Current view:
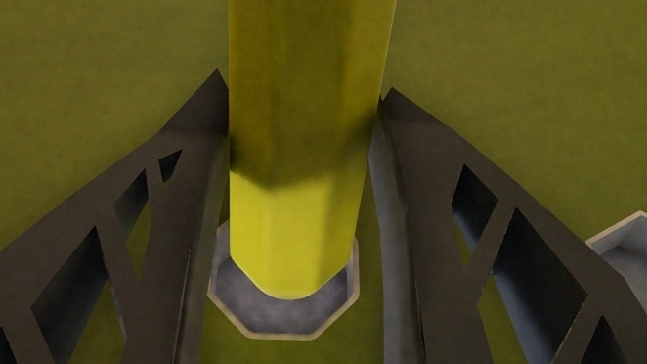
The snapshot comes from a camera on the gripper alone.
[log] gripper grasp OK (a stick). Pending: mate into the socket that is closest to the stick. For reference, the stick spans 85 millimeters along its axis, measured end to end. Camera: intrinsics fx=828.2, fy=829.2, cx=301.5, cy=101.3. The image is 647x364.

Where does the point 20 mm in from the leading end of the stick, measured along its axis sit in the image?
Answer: [295, 182]
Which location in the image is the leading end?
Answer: [288, 264]
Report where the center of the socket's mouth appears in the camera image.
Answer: [283, 265]
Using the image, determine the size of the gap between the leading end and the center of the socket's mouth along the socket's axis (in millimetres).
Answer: 0.8 mm
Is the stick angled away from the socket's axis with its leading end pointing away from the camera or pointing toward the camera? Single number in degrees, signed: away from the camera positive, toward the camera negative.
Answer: -8
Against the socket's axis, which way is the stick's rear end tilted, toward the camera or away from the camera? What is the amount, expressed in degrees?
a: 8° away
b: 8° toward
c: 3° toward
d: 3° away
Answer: a
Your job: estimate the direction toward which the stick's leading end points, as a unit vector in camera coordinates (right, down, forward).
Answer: [-0.06, 0.69, 0.72]
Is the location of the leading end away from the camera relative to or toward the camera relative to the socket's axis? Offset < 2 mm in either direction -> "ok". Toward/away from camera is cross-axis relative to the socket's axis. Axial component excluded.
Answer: ok
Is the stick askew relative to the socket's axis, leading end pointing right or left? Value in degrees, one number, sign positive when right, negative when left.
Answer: -1
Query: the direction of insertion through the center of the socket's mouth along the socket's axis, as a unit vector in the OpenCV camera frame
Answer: [-0.04, 0.59, 0.81]
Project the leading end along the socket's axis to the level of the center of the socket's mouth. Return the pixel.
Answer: [288, 267]
